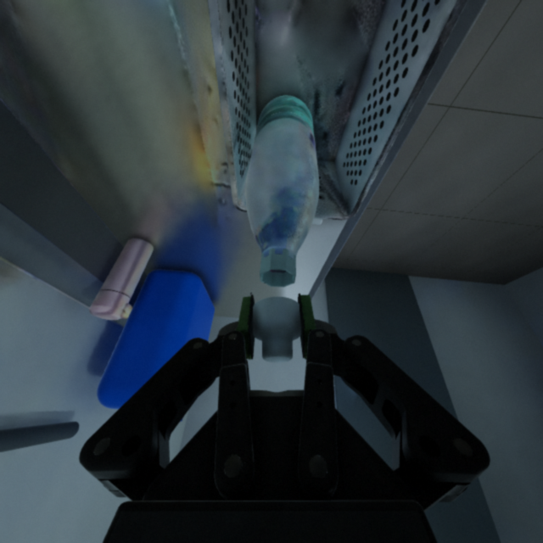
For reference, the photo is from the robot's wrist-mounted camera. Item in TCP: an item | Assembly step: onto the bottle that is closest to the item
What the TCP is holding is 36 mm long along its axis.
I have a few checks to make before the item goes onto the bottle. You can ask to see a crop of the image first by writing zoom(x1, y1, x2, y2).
zoom(200, 240, 370, 410)
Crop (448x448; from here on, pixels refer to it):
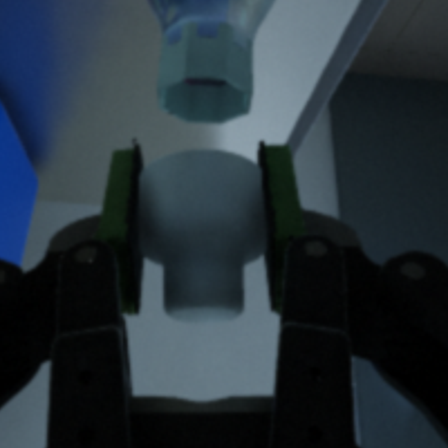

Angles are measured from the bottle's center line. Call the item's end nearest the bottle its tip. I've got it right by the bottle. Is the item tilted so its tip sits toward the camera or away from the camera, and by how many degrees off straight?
Tip away from the camera, 3°

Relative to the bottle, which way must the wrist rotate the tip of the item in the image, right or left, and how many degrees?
Right, 3 degrees

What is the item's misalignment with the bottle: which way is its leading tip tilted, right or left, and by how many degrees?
Left, 3 degrees

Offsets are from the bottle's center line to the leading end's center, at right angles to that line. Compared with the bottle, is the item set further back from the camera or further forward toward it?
Further back

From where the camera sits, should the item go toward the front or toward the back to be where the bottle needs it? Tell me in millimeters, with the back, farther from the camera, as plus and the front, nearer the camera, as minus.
-3 mm

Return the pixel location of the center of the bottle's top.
(204, 101)

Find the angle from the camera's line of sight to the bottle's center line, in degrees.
59

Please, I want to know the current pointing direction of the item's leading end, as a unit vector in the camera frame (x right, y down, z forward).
[0.00, -0.81, 0.59]

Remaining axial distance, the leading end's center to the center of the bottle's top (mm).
22 mm

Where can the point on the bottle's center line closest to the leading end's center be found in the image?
(200, 172)

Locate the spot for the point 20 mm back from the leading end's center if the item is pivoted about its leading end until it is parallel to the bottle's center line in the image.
(198, 250)

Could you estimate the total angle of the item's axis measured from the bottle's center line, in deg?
5

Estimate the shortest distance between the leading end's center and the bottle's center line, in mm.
3
